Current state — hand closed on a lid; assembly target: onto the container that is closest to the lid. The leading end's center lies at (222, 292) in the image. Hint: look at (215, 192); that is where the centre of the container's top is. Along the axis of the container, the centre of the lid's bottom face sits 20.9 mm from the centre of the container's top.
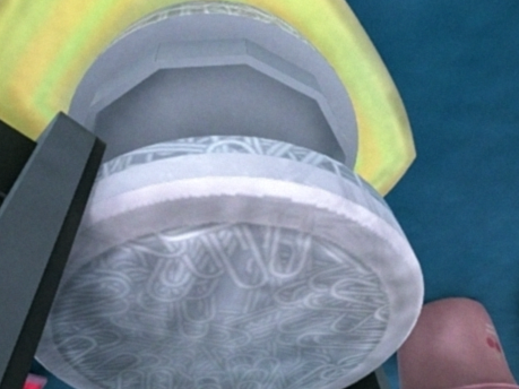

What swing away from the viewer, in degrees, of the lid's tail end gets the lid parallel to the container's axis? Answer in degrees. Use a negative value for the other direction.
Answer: 1
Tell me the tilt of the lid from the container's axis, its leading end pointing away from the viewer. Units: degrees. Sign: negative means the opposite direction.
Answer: 1
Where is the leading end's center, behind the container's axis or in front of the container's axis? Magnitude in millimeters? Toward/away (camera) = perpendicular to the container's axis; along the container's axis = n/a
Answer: Behind, 5.7 mm
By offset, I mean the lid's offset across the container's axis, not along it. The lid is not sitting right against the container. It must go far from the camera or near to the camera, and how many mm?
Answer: Near to the camera, by 5.7 mm.
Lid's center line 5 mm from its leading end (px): (223, 316)
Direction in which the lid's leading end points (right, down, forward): [-0.06, -0.68, 0.73]
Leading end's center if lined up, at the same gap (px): (216, 271)
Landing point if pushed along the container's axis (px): (220, 213)
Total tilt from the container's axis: 1 degree
